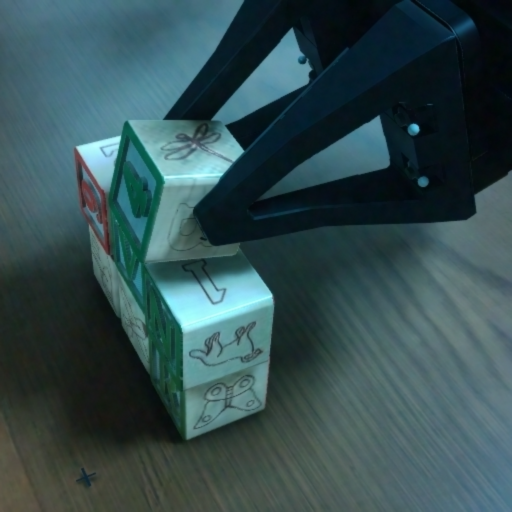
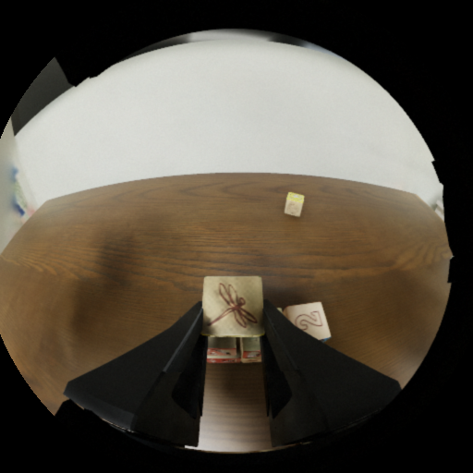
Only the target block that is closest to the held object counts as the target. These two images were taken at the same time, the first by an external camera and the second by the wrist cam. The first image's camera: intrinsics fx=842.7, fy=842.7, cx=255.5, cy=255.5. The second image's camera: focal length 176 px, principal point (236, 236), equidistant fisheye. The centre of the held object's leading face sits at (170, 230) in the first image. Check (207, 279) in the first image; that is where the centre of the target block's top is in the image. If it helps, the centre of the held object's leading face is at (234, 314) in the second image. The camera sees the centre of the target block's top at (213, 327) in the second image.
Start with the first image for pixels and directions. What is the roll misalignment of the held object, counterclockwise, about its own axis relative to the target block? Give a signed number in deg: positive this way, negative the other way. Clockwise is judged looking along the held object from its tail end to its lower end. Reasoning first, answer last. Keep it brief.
Across its lower end, its midline runs from (123, 234) to (215, 227)
Matched to the target block, that would run from (123, 234) to (214, 226)
So it's rolled about 1° clockwise
Answer: -1
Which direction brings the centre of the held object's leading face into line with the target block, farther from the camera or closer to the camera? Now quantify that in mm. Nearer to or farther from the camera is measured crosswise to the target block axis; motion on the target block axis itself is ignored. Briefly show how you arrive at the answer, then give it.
The first image: lower end at (170, 230), target block at (207, 279)
The second image: lower end at (234, 314), target block at (213, 327)
Let g be the gap along the axis, d the offset away from the first image's camera, and s the offset to the right in the first image
s ≈ -10.9 mm
In the first image it looks 14.2 mm out along the axis: 0.72 g + 0.7 d + 0.02 s = 14.2
In the second image it looks 3.6 mm out along the axis: 0.33 g - 0.66 d - 0.67 s = 3.6
Solving: g = 9.8 mm, d = 10.5 mm
Answer: 10.5 mm closer
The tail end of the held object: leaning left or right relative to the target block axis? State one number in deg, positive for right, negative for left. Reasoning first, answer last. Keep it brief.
Lower end at (170, 230)
20 mm back along its center line: (185, 175)
If it were straight, that would be at (169, 176)
The difference has a component of 16.0 px right
At about 3.56 px/mm, that's 16.0 / 3.56 = 4.5 mm
Its tail end leans asin(4.5 / 20) = 13° that way, so its lower end points left
Answer: +13
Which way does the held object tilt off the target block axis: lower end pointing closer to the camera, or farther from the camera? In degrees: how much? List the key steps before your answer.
If it were straight, the held object would be seen about 49° from end-on
It's seen about 54° from end-on
Its tail end leans 54 - 49 = 5° farther from the camera, so its lower end points closer to the camera
Answer: 5° closer
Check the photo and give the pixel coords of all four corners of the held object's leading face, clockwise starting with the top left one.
(106, 203), (196, 198), (235, 258), (141, 267)
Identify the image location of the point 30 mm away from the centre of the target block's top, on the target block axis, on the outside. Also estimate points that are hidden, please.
(209, 200)
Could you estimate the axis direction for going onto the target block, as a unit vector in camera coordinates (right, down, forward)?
[-0.05, 0.74, 0.68]
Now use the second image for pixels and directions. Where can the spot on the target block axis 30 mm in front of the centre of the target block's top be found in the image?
(206, 309)
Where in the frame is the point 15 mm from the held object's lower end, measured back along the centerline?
(233, 310)
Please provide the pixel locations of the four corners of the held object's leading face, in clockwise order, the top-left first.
(212, 292), (256, 291), (258, 336), (210, 336)
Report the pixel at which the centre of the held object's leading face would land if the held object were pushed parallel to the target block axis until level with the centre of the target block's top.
(234, 319)
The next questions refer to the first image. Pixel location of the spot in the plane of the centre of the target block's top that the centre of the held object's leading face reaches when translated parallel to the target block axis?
(171, 254)
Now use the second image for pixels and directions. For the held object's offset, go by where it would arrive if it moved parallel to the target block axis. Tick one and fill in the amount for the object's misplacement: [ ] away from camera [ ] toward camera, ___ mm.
Away from camera, 3.1 mm
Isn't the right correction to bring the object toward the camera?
Yes
